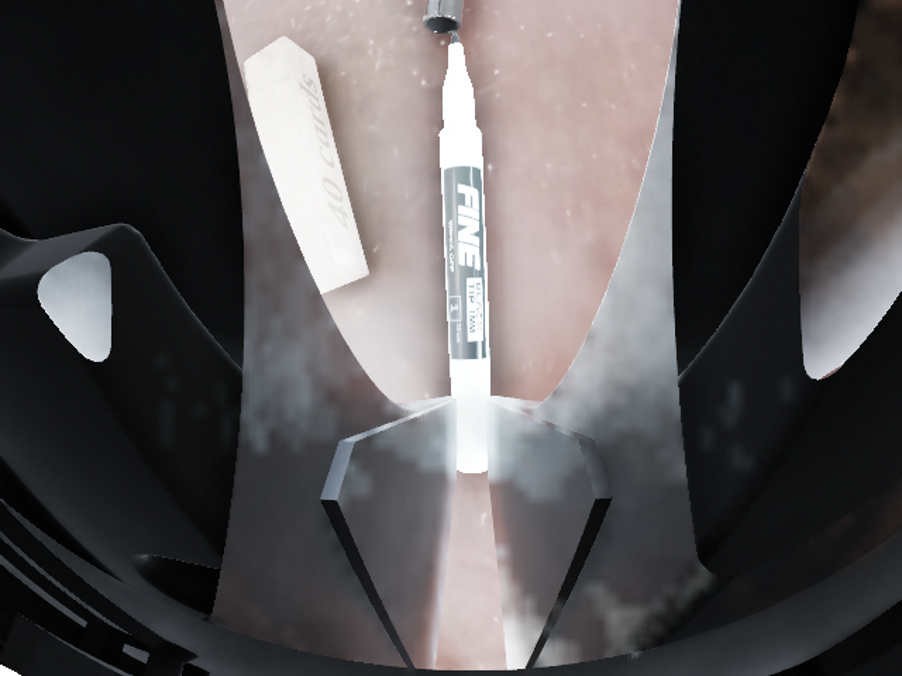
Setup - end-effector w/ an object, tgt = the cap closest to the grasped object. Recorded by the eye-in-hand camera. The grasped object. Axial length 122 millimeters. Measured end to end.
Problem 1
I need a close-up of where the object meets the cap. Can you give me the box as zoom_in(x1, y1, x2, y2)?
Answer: zoom_in(380, 0, 530, 150)
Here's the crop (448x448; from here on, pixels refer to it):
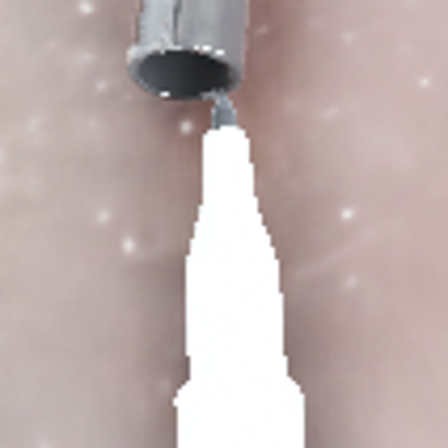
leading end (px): [222, 95]
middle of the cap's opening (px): [184, 75]
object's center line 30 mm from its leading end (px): [237, 360]
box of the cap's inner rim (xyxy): [137, 51, 231, 97]
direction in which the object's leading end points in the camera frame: [-0.04, -1.00, -0.05]
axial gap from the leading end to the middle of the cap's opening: 2 mm
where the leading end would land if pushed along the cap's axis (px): [224, 77]
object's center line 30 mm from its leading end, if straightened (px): [193, 368]
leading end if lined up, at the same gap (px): [182, 93]
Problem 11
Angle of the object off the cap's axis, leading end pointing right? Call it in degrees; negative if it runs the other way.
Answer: -7
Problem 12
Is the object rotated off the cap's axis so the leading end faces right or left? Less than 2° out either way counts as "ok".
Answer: left
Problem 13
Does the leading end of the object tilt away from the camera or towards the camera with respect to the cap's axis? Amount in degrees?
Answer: away, 5°
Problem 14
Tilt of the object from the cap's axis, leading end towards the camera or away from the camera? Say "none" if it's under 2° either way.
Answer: away
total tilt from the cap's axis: 8°
